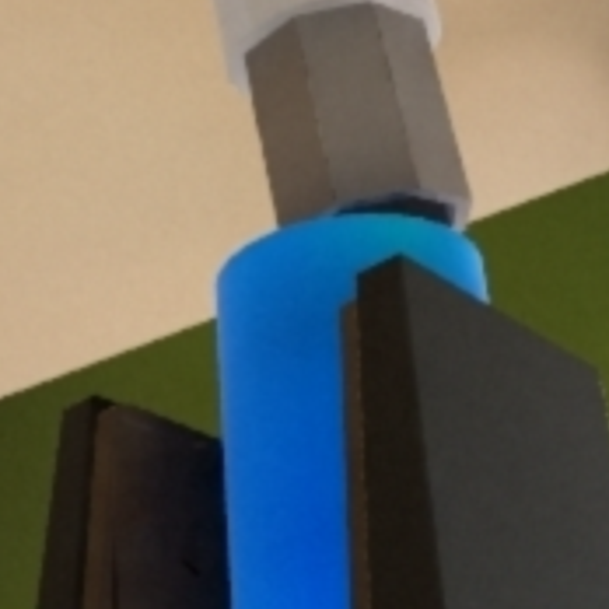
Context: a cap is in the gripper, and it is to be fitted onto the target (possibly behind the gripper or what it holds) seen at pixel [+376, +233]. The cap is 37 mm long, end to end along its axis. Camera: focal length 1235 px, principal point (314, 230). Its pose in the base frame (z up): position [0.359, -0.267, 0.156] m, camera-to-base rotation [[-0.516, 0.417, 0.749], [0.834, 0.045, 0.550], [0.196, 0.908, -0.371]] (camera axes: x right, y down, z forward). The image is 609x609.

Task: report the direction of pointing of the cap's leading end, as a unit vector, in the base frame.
[0.03, 0.15, -0.99]

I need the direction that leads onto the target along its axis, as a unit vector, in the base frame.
[0.00, 0.00, -1.00]

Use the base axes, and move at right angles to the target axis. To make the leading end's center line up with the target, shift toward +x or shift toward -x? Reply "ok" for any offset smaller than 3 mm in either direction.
ok

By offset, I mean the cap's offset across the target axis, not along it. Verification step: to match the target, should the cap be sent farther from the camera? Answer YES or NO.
YES

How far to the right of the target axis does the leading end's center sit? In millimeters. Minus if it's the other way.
-3.4

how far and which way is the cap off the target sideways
3.4 mm left

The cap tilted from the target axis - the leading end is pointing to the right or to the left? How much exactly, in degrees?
6° right

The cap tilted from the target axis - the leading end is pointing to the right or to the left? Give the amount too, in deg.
6° right

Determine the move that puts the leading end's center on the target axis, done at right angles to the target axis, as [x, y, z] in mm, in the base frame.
[-0.7, 3.8, 0.0]

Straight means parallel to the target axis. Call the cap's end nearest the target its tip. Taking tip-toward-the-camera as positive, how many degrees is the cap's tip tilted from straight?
-7 degrees

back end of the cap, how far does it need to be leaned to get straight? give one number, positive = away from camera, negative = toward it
+7°
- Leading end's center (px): (348, 277)
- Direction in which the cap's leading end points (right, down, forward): [-0.08, -0.88, 0.47]
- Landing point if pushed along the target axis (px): (338, 235)
